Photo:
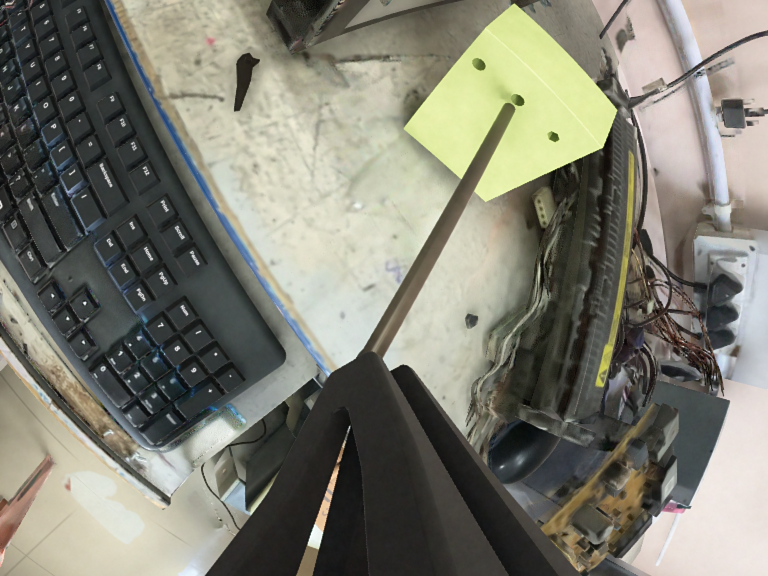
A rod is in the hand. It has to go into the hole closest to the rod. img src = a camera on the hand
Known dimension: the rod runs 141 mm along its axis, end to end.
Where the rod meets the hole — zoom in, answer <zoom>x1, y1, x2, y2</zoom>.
<zoom>440, 60, 540, 160</zoom>
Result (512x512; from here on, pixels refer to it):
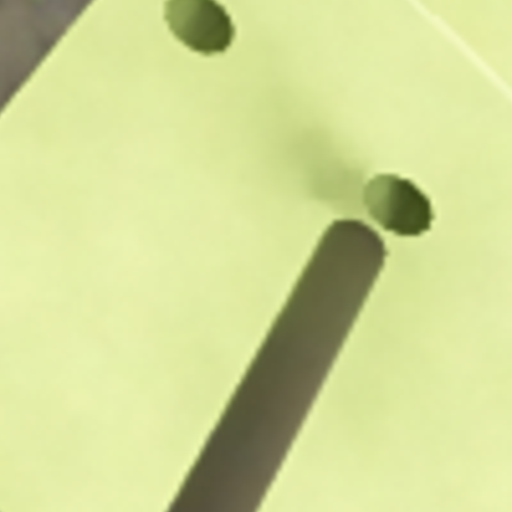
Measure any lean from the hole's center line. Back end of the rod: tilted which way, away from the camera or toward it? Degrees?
Toward the camera, 8°
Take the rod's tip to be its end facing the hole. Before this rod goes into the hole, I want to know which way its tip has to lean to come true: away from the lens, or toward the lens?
Toward the lens
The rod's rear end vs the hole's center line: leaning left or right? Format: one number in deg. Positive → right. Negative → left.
5
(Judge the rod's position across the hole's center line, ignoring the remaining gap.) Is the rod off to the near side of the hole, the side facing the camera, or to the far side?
far
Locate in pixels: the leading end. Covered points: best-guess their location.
(354, 247)
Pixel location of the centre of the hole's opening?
(398, 205)
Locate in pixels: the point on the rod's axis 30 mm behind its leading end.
(239, 461)
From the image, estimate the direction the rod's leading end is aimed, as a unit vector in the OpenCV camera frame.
[0.48, -0.80, 0.35]
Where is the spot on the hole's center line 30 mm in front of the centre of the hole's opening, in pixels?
(238, 419)
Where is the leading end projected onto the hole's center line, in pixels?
(372, 239)
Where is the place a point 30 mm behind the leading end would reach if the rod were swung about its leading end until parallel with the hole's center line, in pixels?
(186, 472)
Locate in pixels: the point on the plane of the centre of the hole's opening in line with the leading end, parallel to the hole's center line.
(380, 213)
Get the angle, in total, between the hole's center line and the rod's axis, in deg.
9°
